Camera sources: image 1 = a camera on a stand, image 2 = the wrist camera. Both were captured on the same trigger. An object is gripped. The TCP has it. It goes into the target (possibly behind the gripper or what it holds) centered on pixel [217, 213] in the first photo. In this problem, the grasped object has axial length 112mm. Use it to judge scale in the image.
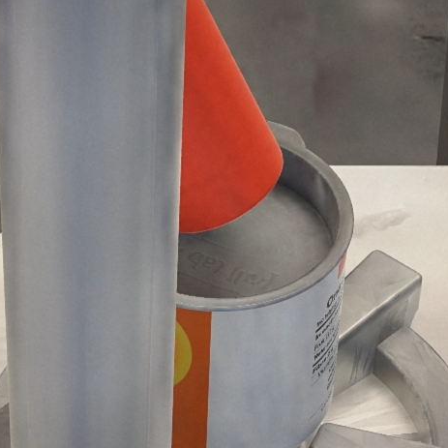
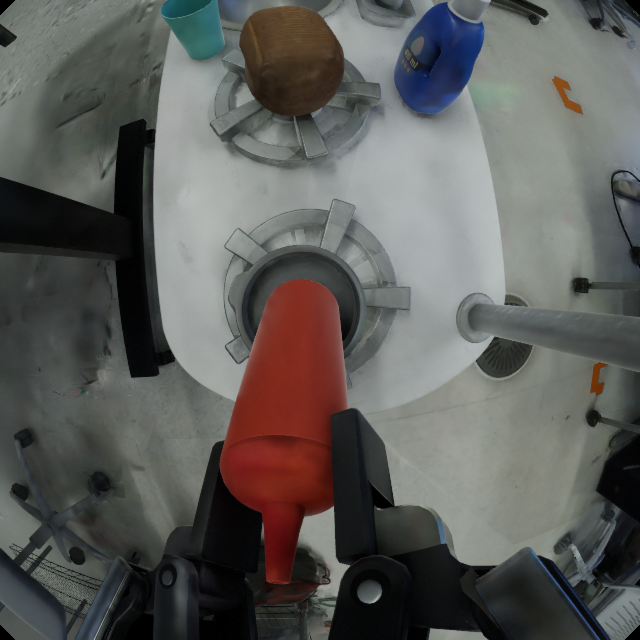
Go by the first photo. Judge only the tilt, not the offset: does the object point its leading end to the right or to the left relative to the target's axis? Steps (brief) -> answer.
Leading end at [219, 187]
10 mm back along its center line: [201, 155]
If it were straight, that would be at [220, 155]
The difference has a component of 18.3 px to the left
At about 4.27 px/mm, that's 18.3 / 4.27 = 4.3 mm
Its back end leans asin(4.3 / 10) = 25° that way, so its leading end points to the right
So: Right
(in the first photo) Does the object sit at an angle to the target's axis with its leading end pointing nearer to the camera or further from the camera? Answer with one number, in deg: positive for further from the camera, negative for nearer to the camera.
-5
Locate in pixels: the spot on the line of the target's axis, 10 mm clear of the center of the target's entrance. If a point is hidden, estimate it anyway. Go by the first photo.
[217, 181]
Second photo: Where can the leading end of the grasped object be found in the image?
[302, 311]
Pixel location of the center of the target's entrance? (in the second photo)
[301, 310]
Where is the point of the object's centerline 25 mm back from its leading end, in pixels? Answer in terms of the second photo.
[298, 342]
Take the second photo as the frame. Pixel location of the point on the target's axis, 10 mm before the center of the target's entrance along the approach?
[301, 312]
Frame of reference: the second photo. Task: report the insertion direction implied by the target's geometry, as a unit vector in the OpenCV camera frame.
[-0.06, -0.11, 0.99]
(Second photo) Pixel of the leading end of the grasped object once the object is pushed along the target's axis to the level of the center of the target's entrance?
[302, 310]
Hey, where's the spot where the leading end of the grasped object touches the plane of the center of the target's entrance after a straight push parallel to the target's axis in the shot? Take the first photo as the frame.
[218, 214]
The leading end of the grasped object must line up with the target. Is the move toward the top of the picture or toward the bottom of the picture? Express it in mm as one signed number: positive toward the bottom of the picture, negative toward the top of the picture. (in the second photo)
0.4
